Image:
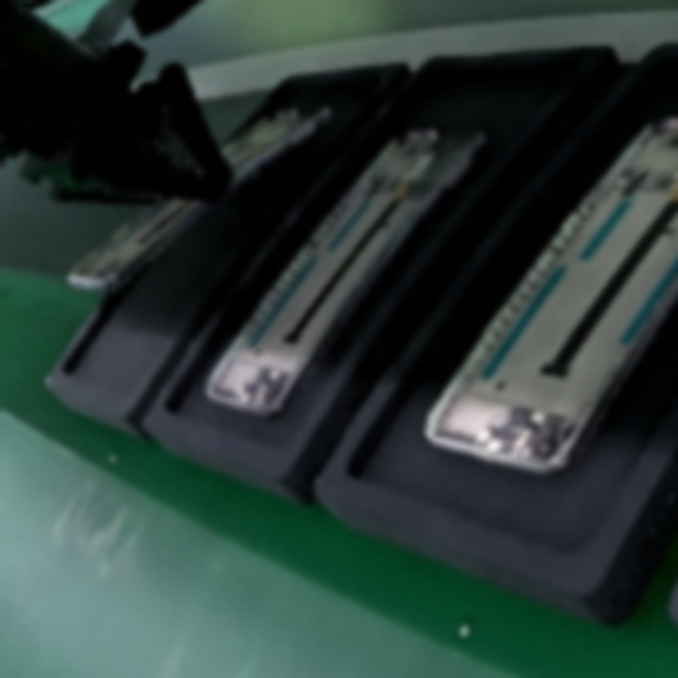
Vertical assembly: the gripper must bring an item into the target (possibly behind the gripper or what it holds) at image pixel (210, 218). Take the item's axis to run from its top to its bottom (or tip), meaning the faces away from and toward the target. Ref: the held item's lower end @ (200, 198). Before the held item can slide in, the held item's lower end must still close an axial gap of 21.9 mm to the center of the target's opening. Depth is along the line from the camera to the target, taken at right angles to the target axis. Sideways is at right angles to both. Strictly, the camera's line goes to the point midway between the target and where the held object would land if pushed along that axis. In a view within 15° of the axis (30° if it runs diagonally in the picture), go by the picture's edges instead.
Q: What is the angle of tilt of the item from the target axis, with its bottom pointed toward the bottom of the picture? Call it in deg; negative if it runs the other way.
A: 13
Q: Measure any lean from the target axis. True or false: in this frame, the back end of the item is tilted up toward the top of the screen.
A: True
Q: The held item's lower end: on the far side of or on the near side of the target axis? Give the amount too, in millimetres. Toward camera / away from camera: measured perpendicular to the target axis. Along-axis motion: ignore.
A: Unclear from this view: somewhere between 45 mm to the near side and 19 mm to the near side. I'd look again from closer, or from another side.
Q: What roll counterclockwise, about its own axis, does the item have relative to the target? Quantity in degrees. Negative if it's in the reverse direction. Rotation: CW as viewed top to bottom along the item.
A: 1
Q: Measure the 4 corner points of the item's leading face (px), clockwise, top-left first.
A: (69, 288), (276, 123), (336, 117), (112, 294)
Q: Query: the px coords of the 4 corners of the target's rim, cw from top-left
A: (282, 86), (388, 73), (131, 398), (59, 371)
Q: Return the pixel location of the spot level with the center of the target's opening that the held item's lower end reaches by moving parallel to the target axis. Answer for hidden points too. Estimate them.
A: (220, 225)
